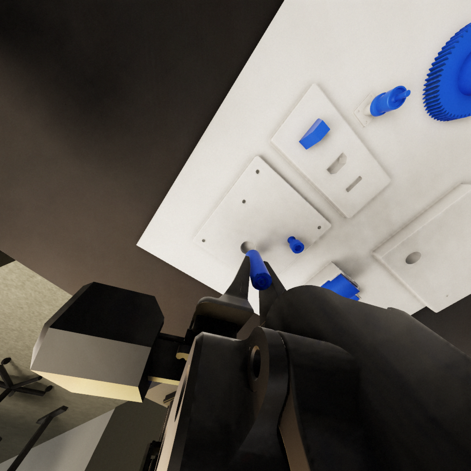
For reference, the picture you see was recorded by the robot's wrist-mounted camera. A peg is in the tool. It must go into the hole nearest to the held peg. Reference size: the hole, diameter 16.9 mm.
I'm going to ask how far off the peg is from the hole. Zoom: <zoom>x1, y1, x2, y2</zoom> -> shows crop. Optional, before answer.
<zoom>210, 230, 310, 330</zoom>
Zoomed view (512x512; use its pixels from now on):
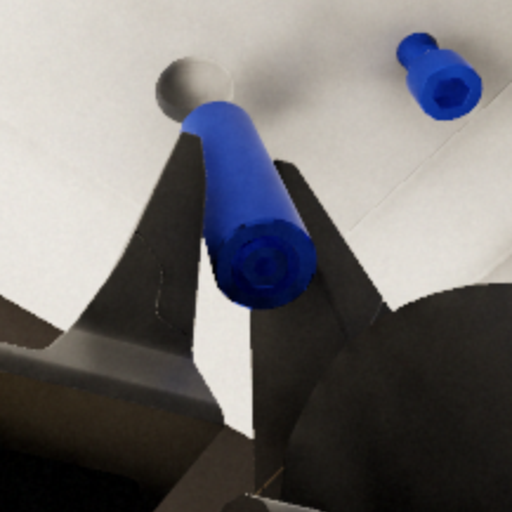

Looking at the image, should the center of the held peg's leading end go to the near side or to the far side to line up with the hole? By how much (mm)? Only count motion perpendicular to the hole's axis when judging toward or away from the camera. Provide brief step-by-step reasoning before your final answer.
Leading end at [217, 135], hole at [194, 91]
Gap along the axis ≈ 11.2 mm
Pushed straight in, it lands at [211, 109]
Its miss has a component of 21.1 px to the far side
Scale that way ≈ 3.9 px/mm
Offset = 21.1 / 3.9 = 5.4 mm
=> near side, 5.4 mm

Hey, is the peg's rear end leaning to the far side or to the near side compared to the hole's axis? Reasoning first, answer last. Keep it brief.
If it were straight, the peg would be seen about 32° from end-on
It's seen about 26° from end-on
Its rear end leans 32 - 26 = 6° to the near side, so its leading end points to the far side
=> near side

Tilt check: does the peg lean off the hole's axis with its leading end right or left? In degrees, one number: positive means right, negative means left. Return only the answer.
-3

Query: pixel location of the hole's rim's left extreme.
[156, 99]

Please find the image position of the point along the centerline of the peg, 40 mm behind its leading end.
[254, 236]

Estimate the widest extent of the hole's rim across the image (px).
77 px

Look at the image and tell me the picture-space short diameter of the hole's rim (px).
67 px

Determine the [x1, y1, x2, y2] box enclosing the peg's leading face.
[179, 100, 254, 170]

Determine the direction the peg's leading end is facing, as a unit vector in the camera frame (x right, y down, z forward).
[-0.05, -0.28, 0.96]

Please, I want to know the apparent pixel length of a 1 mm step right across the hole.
4.5
